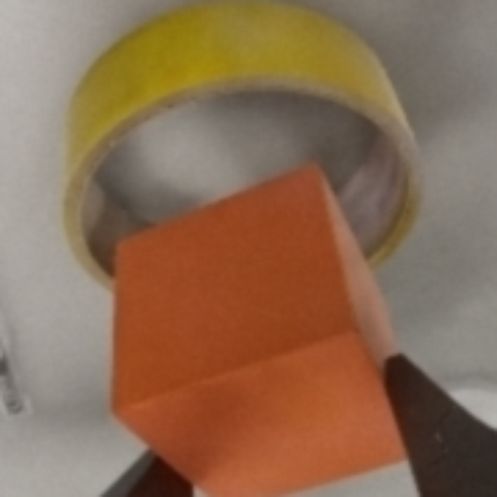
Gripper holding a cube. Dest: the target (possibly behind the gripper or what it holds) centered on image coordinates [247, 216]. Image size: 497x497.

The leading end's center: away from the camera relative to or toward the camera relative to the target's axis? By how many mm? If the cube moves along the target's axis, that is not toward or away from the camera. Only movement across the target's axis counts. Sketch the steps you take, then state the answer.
Leading end at (258, 271), target at (247, 216)
Gap along the axis ≈ 9.8 mm
Pushed straight in, it lands at (252, 241)
Its miss has a component of 24.9 px away from the camera
Scale that way ≈ 2.62 px/mm
Offset = 24.9 / 2.62 = 9.5 mm
=> 9.5 mm away
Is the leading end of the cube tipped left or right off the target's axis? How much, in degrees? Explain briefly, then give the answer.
Leading end at (258, 271)
30 mm back along its center line: (271, 370)
If it were straight, that would be at (276, 377)
The difference has a component of 3.4 px left
At about 4.52 px/mm, that's 3.4 / 4.52 = 0.8 mm
Its back end leans asin(0.8 / 30) = 2° that way, so its leading end points right
=> 2° right
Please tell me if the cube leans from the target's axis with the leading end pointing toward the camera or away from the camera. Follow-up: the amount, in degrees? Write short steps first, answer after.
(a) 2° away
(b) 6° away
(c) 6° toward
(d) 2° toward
If it were straight, the cube would be seen about 53° from end-on
It's seen about 47° from end-on
Its back end leans 53 - 47 = 6° toward the camera, so its leading end points away from the camera
=> b
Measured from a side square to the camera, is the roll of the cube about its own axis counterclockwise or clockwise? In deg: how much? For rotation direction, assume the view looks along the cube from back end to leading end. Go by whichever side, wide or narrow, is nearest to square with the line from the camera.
18° counterclockwise
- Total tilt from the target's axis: 6°
